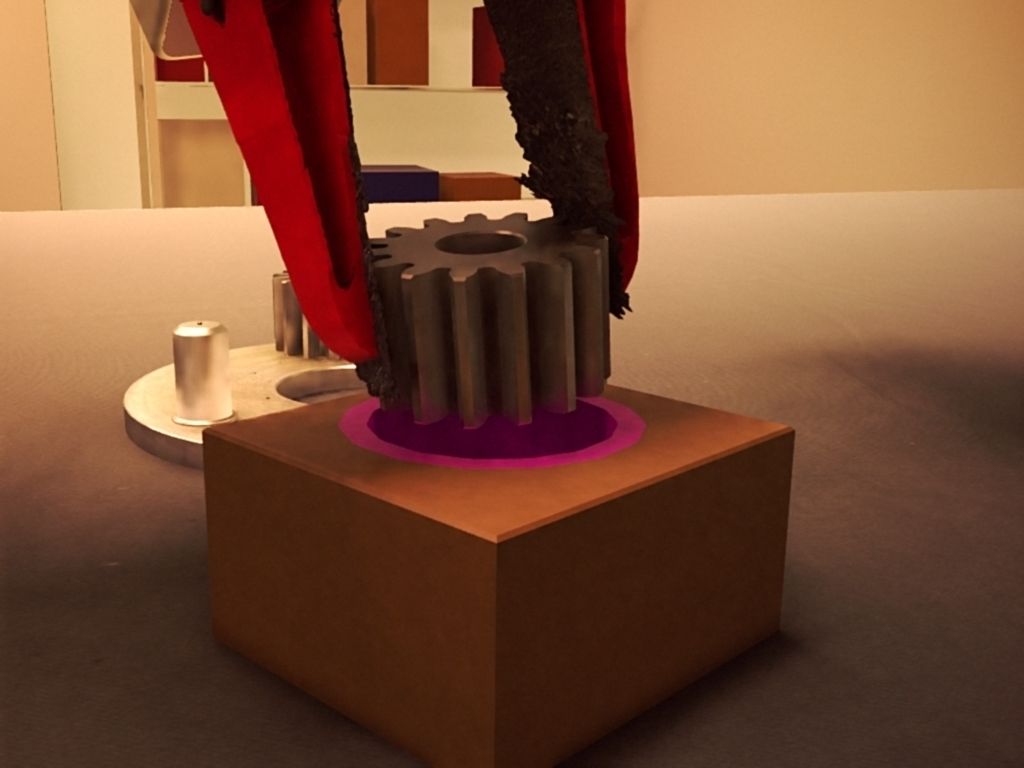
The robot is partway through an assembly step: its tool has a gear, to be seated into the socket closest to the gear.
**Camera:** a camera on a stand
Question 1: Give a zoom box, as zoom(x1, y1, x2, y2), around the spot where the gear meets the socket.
zoom(180, 60, 710, 590)
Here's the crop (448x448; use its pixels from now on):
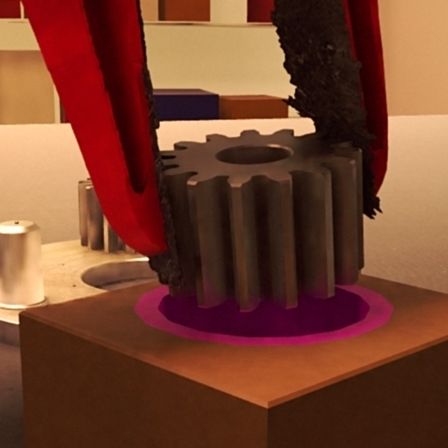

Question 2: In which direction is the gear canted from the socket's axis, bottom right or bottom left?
Right
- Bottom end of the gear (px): [261, 270]

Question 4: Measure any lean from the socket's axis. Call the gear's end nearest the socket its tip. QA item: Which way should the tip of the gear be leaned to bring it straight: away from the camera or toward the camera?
The tip should be leaned 7.4° toward the camera.

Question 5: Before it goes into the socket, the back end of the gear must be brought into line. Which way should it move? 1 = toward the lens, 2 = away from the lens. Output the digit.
2
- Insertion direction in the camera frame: [-0.01, 0.97, 0.25]
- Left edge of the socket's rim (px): [158, 303]
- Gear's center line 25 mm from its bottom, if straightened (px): [262, 150]
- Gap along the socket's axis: 7 mm
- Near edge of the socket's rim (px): [264, 337]
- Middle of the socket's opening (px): [264, 304]
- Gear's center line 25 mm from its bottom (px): [254, 153]
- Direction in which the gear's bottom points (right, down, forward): [0.05, 0.93, 0.37]
